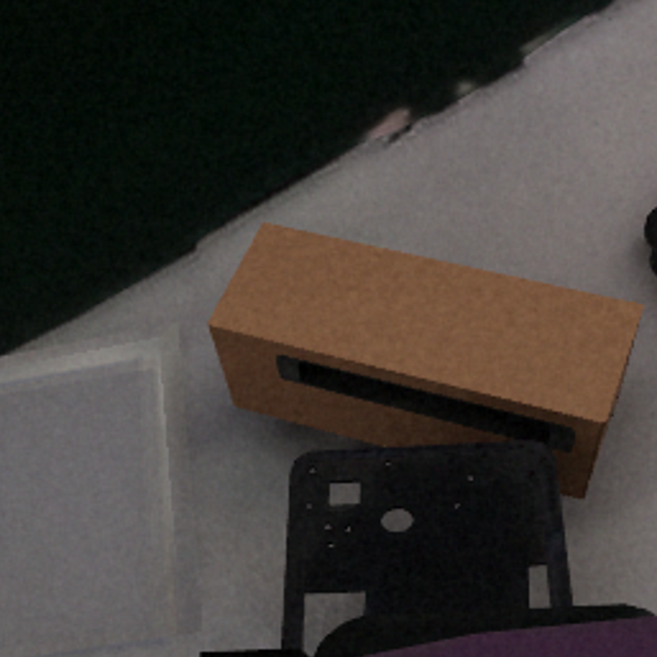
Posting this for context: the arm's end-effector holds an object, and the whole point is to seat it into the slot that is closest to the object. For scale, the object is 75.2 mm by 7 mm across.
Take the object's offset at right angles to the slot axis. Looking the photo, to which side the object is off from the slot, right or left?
Right
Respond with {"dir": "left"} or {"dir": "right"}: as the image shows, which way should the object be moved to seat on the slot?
{"dir": "left"}
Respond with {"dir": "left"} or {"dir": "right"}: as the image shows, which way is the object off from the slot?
{"dir": "right"}
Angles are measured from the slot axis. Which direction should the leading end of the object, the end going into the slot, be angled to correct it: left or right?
right
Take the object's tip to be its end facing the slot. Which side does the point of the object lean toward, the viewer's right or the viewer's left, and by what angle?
The viewer's left, 19°
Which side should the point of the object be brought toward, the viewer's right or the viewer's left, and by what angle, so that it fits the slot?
The viewer's right, 19°
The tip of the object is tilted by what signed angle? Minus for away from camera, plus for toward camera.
-9°
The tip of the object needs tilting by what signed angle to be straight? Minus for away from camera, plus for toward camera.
+9°
